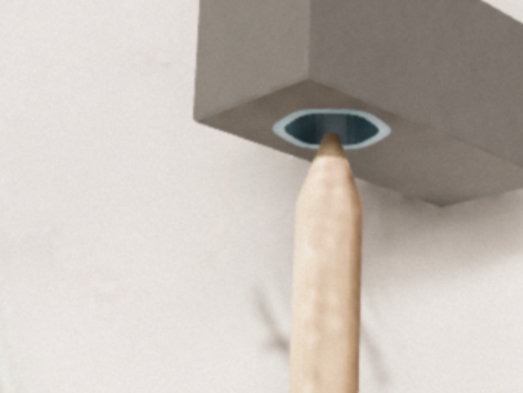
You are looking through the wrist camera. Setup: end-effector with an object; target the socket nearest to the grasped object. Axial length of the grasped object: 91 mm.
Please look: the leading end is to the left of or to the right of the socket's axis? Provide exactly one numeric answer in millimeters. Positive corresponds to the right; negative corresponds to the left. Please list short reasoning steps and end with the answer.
Leading end at [331, 135], socket at [331, 130]
Gap along the axis ≈ 2.0 mm
Pushed straight in, it lands at [331, 124]
Its miss has a component of 0.2 px to the right
Scale that way ≈ 5.48 px/mm
Offset = 0.2 / 5.48 = 0.0 mm
So: 0.0

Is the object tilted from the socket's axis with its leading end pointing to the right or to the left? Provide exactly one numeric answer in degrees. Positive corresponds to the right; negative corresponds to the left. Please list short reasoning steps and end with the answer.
Leading end at [331, 135]
30 mm back along its center line: [326, 297]
If it were straight, that would be at [327, 297]
The difference has a component of 1.1 px to the left
At about 5.73 px/mm, that's 1.1 / 5.73 = 0.2 mm
Its back end leans asin(0.2 / 30) = 0° that way
So: 0

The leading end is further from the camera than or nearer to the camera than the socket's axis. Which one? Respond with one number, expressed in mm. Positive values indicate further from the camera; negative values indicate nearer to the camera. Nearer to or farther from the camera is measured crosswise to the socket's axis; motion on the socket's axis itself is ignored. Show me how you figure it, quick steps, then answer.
Leading end at [331, 135], socket at [331, 130]
Gap along the axis ≈ 2.0 mm
Pushed straight in, it lands at [331, 124]
Its miss has a component of 5.6 px nearer to the camera
Scale that way ≈ 1.96 px/mm
Offset = 5.6 / 1.96 = 2.9 mm
So: -2.9
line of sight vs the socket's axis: 69 deg
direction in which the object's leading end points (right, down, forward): [0.04, -0.97, 0.23]
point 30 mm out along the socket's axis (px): [327, 289]
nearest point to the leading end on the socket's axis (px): [331, 140]
